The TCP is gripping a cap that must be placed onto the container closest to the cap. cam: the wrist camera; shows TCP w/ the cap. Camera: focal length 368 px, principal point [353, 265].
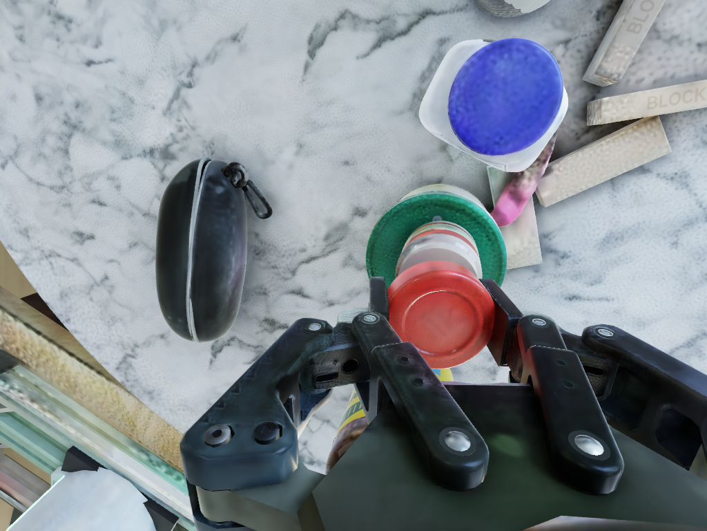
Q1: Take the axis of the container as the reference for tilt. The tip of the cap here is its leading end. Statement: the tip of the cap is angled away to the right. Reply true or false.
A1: false
